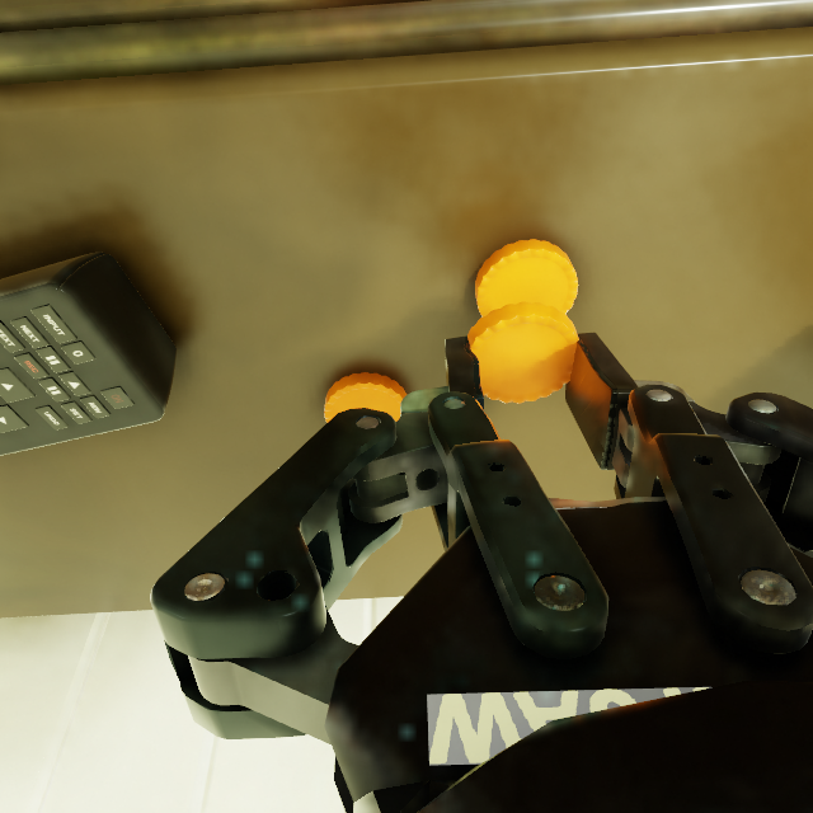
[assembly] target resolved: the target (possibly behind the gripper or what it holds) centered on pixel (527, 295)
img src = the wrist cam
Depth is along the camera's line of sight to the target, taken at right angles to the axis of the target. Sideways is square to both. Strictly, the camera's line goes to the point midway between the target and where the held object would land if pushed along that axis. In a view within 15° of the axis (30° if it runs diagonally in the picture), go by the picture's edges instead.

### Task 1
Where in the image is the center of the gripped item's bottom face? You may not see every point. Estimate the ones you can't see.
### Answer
(519, 347)
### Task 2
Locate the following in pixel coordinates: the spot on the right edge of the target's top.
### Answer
(578, 278)
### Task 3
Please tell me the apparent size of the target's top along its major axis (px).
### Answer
104
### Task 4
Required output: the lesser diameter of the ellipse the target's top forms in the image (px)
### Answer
83
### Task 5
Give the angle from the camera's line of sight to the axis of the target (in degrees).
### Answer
35
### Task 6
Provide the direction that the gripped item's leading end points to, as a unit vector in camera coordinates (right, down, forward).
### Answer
[0.00, -0.71, 0.70]
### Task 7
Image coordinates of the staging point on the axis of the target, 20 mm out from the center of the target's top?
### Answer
(539, 333)
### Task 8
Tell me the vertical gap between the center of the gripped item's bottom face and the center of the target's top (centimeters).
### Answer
2.7
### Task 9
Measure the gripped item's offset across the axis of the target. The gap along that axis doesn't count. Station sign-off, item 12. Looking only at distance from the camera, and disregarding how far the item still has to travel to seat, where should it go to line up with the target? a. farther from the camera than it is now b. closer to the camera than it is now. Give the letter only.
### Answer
a
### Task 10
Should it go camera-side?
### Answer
No.
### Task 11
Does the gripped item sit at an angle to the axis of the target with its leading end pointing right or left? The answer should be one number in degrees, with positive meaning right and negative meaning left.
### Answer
2
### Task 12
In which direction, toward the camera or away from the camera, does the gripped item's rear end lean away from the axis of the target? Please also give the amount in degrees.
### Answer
1° away
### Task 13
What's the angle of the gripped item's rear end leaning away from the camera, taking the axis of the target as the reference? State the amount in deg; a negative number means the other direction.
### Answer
1
